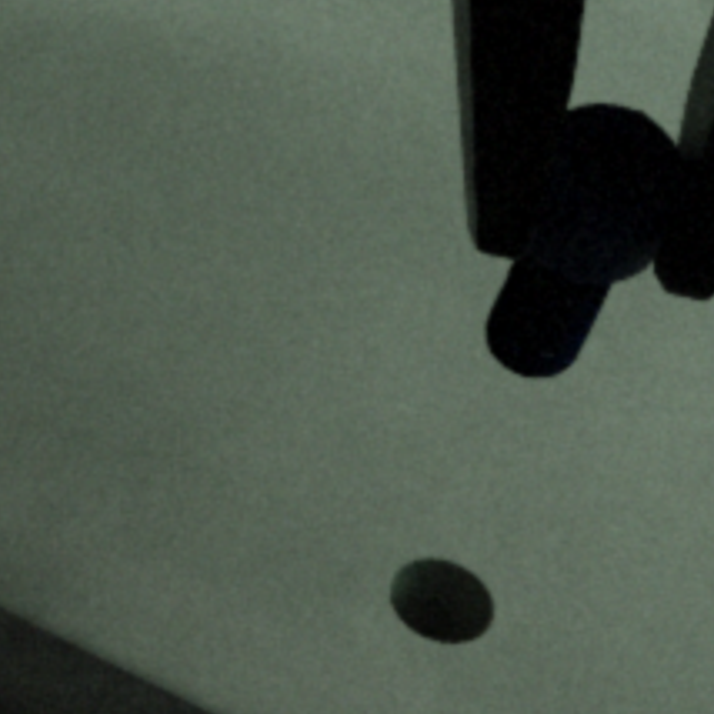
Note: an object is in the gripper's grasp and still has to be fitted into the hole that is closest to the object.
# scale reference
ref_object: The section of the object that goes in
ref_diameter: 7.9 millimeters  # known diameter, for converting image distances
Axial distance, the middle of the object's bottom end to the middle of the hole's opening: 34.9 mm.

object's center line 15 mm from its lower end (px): (573, 249)

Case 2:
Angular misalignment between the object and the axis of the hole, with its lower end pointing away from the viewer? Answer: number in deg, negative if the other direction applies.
13

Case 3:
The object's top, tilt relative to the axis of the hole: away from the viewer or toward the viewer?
toward
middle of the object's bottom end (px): (531, 339)
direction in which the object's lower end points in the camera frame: [-0.21, 0.46, 0.86]
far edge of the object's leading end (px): (548, 301)

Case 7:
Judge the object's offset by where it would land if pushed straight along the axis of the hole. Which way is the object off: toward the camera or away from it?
Toward the camera, 2.0 mm.
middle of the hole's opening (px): (441, 600)
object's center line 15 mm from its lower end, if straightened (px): (585, 217)

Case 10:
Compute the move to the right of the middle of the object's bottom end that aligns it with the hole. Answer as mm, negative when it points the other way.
1.9

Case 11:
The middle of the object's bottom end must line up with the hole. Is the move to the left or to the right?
right
